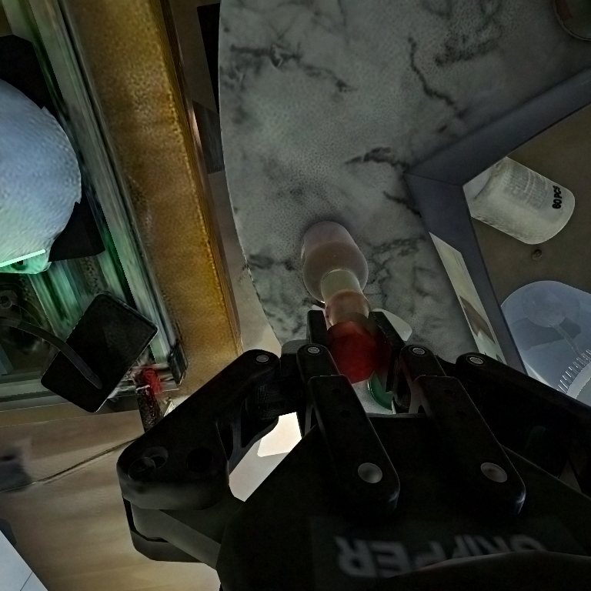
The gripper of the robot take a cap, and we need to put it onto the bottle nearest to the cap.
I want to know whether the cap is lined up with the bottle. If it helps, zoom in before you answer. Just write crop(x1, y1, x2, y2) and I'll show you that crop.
crop(290, 290, 400, 400)
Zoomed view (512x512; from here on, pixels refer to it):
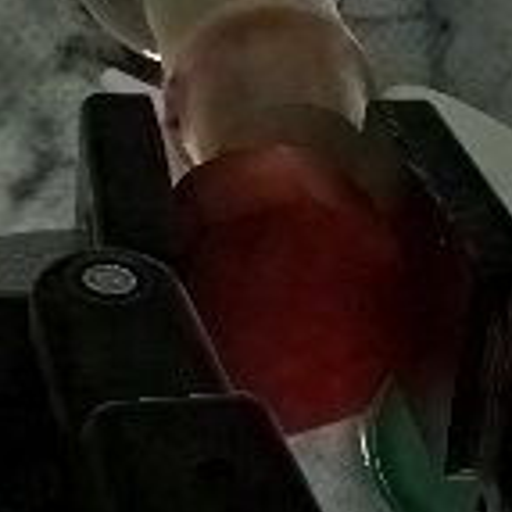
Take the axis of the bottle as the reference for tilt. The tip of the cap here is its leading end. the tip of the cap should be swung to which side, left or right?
right
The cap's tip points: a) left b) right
a
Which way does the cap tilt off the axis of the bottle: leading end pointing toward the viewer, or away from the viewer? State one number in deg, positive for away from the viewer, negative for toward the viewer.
5
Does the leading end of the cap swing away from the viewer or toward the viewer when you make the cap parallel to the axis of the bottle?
toward
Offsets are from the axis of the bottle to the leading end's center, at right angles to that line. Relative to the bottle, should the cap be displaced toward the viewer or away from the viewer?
Away from the viewer
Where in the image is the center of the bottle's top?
[293, 176]
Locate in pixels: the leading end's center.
[261, 257]
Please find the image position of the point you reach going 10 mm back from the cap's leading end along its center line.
[279, 302]
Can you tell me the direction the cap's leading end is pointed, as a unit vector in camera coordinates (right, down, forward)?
[-0.03, -0.29, 0.96]
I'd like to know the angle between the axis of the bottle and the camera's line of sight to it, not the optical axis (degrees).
29
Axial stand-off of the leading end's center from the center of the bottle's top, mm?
18 mm
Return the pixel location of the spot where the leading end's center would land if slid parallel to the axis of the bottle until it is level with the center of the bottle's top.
[239, 172]
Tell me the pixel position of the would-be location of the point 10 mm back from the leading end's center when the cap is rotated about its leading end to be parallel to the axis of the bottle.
[275, 311]
